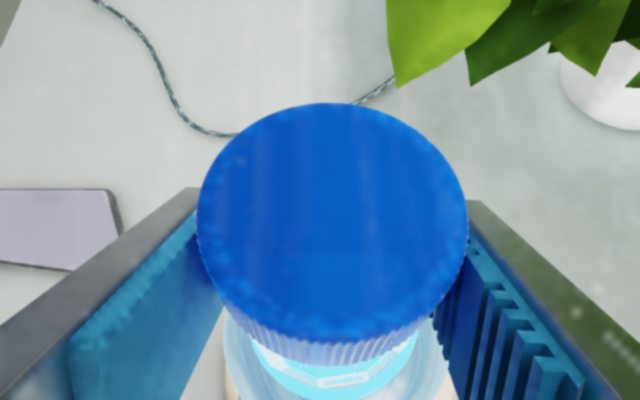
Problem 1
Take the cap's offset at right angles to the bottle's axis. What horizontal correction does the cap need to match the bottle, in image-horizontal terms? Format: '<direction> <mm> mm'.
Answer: left 0.9 mm

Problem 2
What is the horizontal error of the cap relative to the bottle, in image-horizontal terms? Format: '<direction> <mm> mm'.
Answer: right 0.9 mm

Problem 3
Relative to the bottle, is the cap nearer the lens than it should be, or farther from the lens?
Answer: Farther

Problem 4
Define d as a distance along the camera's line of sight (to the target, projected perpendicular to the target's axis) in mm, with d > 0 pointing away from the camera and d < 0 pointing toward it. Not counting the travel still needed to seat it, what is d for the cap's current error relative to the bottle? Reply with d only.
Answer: 4.9

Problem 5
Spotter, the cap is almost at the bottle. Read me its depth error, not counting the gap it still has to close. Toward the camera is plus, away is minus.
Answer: -4.9 mm

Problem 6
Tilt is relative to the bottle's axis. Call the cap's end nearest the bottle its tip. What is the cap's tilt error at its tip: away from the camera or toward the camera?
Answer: The tip is off by 5° toward the camera.

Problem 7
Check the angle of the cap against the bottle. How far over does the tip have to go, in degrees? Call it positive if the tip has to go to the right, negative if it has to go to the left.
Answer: +5°

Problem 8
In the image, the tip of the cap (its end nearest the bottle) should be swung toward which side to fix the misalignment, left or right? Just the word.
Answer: right

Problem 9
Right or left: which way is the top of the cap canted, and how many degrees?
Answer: Right, 5 degrees
